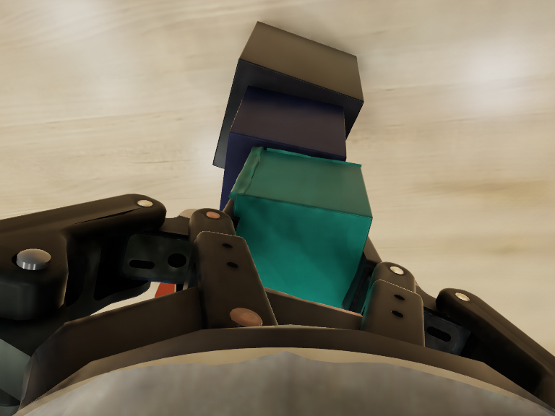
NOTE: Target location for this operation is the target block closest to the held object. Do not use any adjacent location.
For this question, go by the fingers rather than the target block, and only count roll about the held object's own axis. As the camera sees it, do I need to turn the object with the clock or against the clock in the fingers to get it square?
with

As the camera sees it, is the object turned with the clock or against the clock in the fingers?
against

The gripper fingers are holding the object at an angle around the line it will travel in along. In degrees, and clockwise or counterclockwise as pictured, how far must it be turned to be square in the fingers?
7.3 degrees, clockwise

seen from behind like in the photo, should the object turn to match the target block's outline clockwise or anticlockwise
clockwise

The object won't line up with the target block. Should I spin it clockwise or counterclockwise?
Spin it 3.4° clockwise.

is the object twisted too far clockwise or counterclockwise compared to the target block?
counterclockwise

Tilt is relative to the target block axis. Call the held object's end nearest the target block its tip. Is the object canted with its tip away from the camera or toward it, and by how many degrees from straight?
Tip away from the camera, 11.7°

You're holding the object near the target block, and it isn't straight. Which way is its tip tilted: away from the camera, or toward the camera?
away

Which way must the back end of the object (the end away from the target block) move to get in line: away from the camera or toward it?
Away from the camera

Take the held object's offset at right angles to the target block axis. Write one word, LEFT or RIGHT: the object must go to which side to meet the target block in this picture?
LEFT

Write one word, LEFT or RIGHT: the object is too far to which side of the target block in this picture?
RIGHT
